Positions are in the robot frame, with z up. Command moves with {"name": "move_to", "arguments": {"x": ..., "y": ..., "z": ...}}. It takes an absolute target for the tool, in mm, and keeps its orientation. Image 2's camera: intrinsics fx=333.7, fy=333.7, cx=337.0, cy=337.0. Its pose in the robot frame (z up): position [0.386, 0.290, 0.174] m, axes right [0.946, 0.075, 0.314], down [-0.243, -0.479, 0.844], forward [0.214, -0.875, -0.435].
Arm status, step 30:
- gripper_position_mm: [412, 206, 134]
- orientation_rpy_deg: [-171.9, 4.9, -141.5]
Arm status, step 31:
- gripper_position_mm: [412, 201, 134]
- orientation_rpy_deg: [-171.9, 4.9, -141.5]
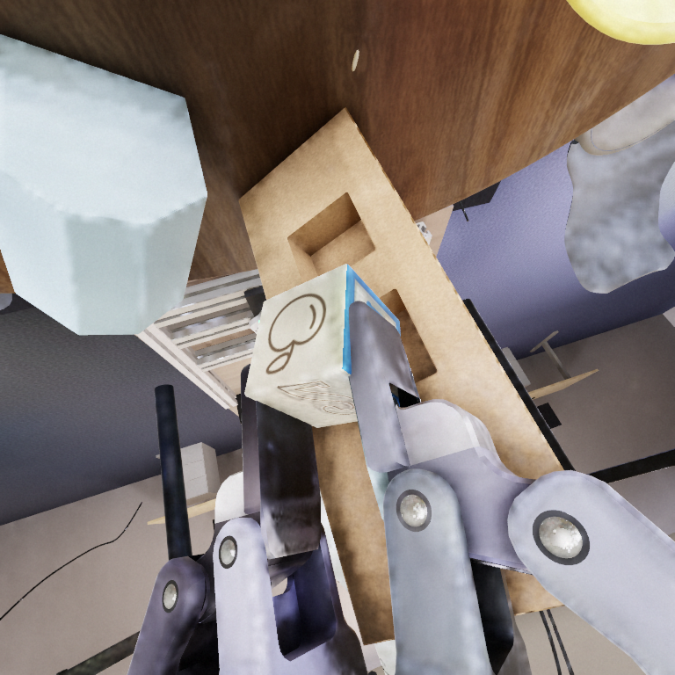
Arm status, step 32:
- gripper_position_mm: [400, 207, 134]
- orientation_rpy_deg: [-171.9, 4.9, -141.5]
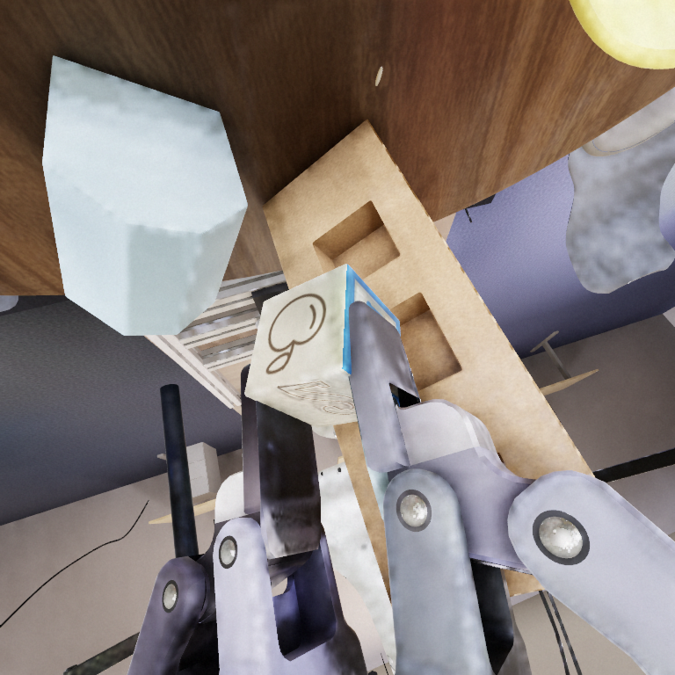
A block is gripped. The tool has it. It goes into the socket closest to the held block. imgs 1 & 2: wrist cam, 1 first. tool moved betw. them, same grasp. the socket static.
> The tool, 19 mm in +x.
{"name": "move_to", "arguments": {"x": 419, "y": 207, "z": 134}}

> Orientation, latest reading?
[-171.9, 4.9, -141.5]
